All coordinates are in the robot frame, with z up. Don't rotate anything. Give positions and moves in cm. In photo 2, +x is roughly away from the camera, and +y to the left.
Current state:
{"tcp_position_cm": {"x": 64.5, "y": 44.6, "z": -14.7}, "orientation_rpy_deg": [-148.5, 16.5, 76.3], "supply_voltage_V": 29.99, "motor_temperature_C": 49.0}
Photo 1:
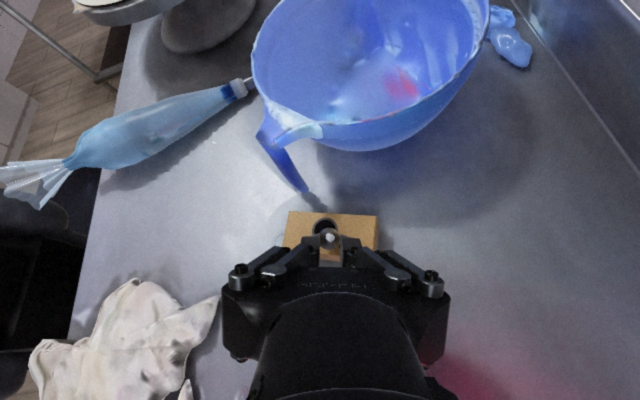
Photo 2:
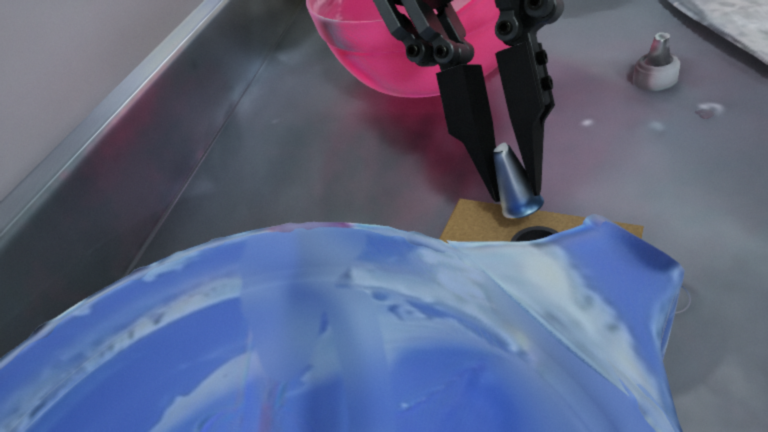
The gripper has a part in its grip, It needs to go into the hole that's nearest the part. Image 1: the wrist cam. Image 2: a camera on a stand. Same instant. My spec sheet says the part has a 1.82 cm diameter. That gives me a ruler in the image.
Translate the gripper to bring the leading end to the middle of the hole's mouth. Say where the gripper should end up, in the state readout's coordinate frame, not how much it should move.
{"x": 63.2, "y": 44.2, "z": -15.9}
